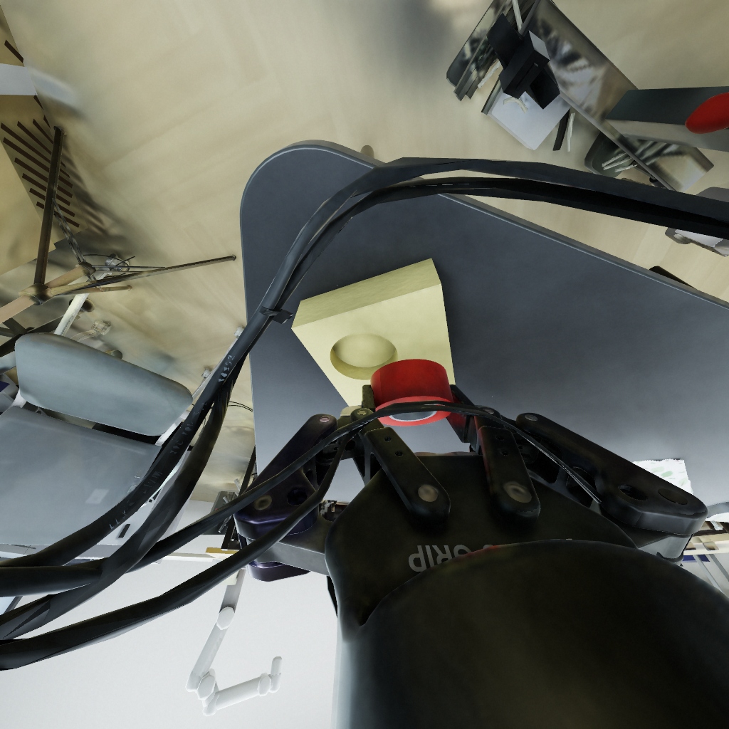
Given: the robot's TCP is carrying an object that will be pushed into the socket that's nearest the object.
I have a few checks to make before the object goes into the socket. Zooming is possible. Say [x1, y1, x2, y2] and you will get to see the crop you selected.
[310, 250, 560, 500]
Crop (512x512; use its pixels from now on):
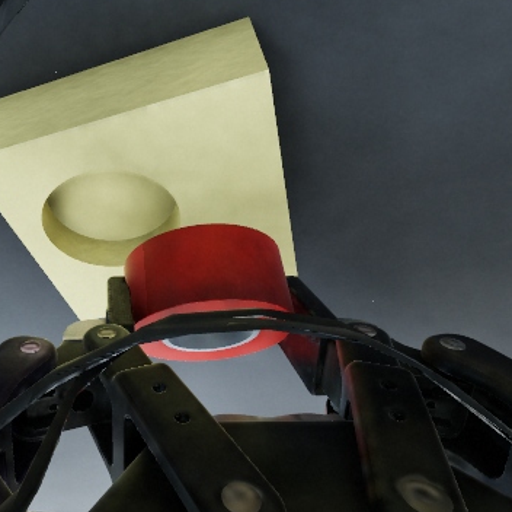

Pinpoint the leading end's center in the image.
(200, 265)

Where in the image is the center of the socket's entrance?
(110, 223)

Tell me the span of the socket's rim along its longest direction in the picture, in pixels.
139 px

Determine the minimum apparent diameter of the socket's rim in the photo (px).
96 px

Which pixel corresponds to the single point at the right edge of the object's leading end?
(278, 259)

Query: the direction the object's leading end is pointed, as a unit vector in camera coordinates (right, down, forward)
[-0.03, -0.85, 0.53]

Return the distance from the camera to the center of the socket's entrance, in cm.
18.8 cm

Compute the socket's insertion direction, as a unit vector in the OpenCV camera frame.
[0.02, -0.74, 0.67]

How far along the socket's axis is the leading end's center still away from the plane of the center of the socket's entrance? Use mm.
24.9 mm

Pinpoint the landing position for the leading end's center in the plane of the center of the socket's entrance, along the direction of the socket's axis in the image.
(193, 212)

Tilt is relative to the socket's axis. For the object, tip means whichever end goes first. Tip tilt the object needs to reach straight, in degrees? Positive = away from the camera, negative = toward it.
+10°

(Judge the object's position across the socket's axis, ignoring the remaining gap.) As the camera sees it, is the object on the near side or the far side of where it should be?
the near side

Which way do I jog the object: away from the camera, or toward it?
away

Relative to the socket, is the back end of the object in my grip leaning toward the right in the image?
Yes
